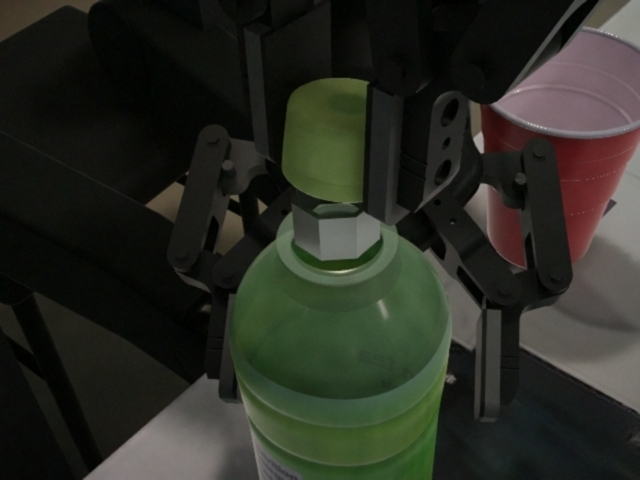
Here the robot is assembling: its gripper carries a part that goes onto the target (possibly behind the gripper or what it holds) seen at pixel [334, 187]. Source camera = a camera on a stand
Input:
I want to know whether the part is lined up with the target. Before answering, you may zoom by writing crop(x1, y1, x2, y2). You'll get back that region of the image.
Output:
crop(210, 90, 430, 310)
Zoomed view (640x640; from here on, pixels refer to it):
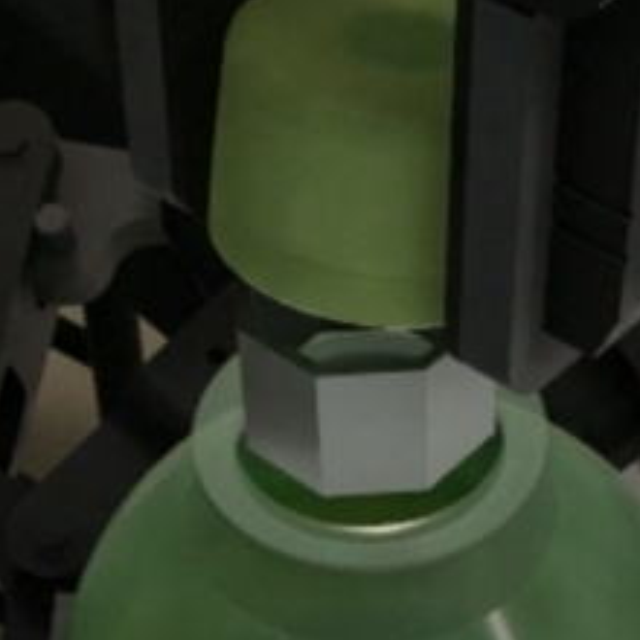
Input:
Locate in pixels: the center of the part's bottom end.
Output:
(380, 229)
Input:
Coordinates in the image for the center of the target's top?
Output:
(363, 284)
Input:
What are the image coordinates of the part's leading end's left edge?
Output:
(208, 217)
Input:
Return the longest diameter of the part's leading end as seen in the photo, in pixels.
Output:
345
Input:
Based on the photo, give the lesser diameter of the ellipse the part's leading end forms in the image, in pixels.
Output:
183
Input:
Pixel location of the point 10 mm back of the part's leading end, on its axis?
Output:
(393, 126)
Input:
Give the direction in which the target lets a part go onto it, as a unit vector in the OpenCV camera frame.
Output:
[0.04, 0.70, 0.72]
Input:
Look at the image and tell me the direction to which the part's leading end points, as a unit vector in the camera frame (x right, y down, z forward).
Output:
[-0.09, 0.80, 0.60]
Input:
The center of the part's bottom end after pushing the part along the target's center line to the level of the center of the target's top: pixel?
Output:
(382, 294)
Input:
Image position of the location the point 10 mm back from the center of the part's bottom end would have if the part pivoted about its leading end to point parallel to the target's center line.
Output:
(377, 136)
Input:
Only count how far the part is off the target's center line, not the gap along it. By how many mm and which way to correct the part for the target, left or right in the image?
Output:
2 mm left
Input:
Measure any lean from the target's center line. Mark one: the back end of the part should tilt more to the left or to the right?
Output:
left
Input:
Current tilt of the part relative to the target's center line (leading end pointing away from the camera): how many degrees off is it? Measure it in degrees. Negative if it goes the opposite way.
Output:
-9
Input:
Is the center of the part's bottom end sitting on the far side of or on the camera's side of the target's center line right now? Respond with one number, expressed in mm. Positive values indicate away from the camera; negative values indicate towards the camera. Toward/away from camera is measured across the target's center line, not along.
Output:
-1
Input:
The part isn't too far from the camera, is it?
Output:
No, it isn't.
